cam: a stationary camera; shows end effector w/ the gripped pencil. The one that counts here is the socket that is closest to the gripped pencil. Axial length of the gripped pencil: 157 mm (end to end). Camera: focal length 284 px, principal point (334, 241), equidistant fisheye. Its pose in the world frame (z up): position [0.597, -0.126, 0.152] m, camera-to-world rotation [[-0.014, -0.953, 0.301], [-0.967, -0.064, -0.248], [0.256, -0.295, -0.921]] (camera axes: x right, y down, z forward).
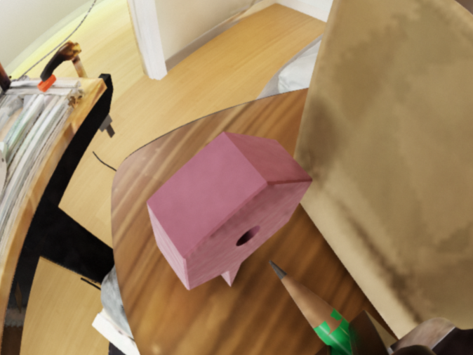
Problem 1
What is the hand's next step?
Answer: Tilt the gripped pencil's rear end 2° to the left and 4° toward the viewer, pivoting on its leading end. Shift the gripped pencil 2 mm toward the viewer. Then guide it straight in.

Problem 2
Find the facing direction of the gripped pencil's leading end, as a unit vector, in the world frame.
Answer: [0.70, 0.71, 0.07]

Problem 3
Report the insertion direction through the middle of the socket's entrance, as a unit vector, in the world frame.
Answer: [0.74, 0.68, 0.00]

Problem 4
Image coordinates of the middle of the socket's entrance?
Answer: (248, 235)

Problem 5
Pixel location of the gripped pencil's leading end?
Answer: (269, 260)

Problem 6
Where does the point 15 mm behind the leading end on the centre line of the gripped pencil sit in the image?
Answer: (307, 301)

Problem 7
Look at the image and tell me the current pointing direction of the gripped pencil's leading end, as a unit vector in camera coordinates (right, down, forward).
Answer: [-0.68, -0.73, -0.02]

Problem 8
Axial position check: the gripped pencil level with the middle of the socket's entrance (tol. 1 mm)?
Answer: no

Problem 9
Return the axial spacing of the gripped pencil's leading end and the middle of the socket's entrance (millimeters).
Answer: 9

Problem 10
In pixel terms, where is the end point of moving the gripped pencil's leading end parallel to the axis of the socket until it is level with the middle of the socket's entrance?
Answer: (249, 237)

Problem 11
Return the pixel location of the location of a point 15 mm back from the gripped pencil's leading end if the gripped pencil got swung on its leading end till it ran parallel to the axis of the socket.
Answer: (305, 302)
